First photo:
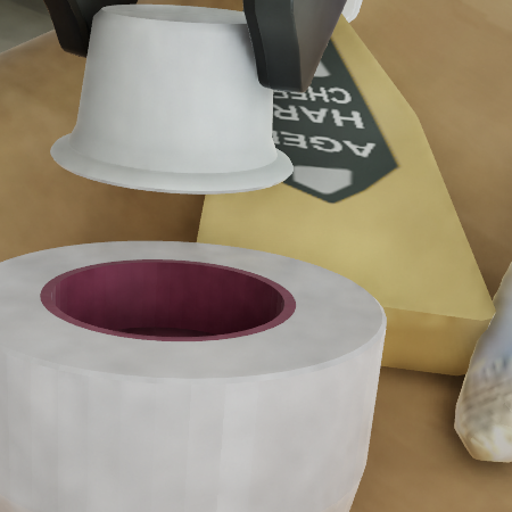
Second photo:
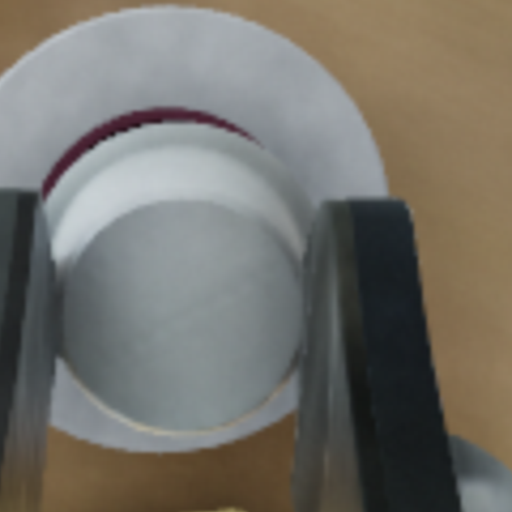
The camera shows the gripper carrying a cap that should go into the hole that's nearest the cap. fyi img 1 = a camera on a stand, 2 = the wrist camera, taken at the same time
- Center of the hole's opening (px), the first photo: (166, 295)
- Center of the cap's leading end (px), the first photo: (170, 160)
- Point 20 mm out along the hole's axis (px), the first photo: (172, 179)
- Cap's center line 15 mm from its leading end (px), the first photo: (179, 63)
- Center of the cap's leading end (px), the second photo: (177, 274)
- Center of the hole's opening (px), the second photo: (166, 248)
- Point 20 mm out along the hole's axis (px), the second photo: (177, 280)
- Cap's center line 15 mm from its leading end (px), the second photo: (180, 302)
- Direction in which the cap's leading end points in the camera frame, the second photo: [0.03, -0.24, 0.97]
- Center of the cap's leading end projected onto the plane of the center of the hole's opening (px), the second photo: (164, 237)
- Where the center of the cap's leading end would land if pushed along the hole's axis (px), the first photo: (164, 298)
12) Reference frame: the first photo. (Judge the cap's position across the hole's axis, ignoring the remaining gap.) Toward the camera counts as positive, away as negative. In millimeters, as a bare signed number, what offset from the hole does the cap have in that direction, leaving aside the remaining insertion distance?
1.7
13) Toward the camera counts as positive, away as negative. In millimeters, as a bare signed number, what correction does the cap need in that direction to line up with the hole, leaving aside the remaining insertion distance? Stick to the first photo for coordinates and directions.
-1.7
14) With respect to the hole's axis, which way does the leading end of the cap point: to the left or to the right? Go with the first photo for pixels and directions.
Left
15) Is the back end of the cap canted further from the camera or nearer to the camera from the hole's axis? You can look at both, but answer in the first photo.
Nearer
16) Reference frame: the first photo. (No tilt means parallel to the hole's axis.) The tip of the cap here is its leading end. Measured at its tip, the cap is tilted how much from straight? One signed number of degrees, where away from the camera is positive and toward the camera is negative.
+3.6°
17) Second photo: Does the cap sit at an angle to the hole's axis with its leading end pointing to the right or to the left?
Right
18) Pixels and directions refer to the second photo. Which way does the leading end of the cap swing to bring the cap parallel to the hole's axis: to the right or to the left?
Left
